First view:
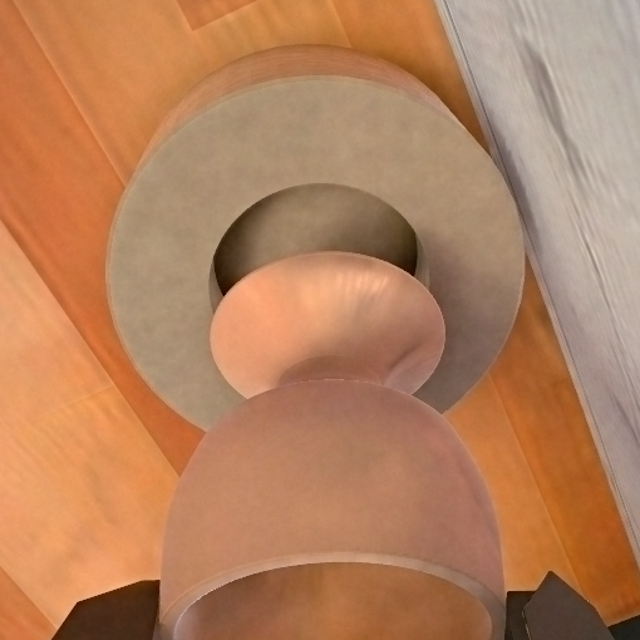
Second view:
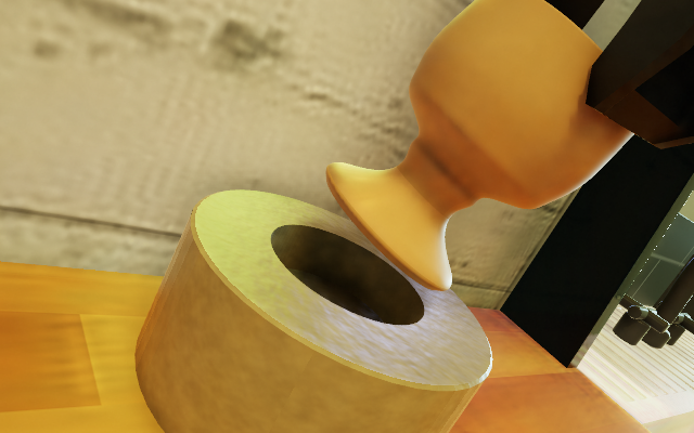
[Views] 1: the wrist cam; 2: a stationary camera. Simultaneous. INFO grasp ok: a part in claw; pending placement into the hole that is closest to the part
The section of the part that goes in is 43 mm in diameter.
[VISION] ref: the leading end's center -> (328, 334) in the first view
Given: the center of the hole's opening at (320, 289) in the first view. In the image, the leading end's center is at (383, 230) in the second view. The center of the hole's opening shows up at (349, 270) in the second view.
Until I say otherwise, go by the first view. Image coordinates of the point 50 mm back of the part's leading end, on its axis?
(333, 588)
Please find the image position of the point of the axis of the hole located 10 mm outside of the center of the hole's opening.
(323, 312)
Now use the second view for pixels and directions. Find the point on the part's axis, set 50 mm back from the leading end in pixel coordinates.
(535, 83)
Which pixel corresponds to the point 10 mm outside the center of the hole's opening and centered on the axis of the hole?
(367, 237)
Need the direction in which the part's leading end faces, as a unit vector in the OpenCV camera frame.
[-0.69, 0.69, 0.22]
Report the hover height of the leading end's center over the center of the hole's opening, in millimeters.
13.1 mm
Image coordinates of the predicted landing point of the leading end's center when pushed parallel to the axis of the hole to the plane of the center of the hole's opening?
(359, 272)
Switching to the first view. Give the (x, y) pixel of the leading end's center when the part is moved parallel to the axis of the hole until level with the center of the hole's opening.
(324, 303)
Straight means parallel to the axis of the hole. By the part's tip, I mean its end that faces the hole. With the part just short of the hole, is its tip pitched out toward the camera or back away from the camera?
Out toward the camera
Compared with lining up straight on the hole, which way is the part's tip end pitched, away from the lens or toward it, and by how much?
Toward the lens, 16.4°
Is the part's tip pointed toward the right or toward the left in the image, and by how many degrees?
Toward the right, 4.6°
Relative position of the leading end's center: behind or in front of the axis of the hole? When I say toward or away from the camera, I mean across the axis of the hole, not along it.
behind
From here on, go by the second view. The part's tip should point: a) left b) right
b
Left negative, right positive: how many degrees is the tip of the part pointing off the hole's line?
-16.5°
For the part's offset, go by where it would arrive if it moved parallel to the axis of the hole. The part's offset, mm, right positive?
2.7 mm
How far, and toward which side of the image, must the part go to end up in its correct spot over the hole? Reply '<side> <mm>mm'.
left 2.7mm
